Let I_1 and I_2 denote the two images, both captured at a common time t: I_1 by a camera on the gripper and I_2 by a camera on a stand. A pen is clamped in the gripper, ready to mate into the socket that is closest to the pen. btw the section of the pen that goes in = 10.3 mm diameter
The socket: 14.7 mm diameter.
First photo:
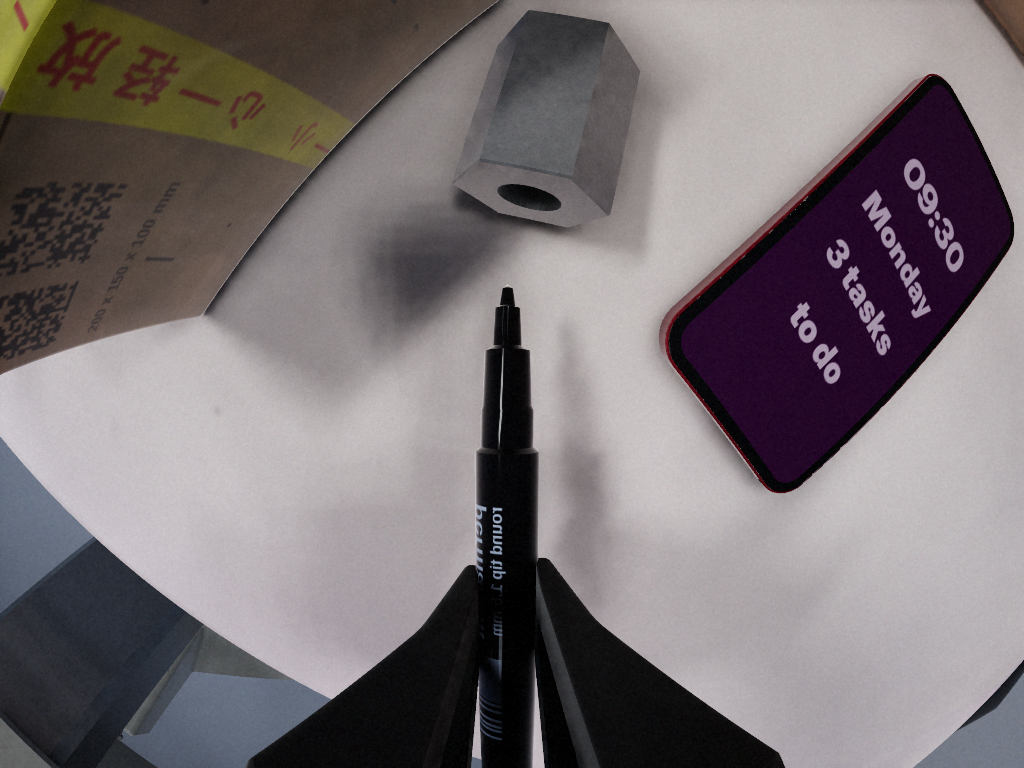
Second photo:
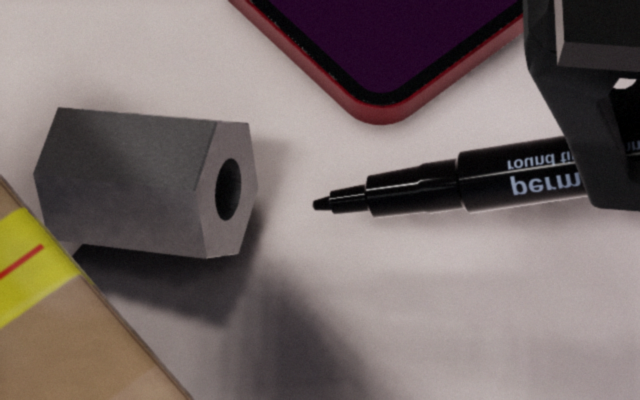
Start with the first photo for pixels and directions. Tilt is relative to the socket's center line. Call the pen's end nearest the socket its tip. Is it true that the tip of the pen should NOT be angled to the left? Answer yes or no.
yes

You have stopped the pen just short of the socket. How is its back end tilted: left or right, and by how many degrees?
Right, 14°

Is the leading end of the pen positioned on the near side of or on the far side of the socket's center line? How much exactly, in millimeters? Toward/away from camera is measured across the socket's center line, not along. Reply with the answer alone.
3.6 mm to the far side

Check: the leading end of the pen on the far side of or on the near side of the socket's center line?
far side

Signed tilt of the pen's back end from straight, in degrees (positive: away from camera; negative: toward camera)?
-5°

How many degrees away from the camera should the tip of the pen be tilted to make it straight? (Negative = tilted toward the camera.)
-5°
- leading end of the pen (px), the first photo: x=507, y=284
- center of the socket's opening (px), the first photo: x=529, y=198
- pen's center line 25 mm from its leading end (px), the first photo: x=507, y=396
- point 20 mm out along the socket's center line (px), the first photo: x=507, y=282
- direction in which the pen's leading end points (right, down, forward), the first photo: [0.00, -1.00, 0.03]
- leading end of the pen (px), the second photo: x=310, y=206
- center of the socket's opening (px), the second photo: x=228, y=189
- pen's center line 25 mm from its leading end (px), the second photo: x=414, y=190
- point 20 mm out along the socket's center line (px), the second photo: x=307, y=197
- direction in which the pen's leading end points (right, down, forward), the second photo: [-0.95, 0.15, 0.28]
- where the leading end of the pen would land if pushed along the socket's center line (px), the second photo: x=232, y=197
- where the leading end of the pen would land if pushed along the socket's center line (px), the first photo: x=528, y=203

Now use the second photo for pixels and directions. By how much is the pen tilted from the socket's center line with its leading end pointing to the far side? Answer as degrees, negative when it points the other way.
-4
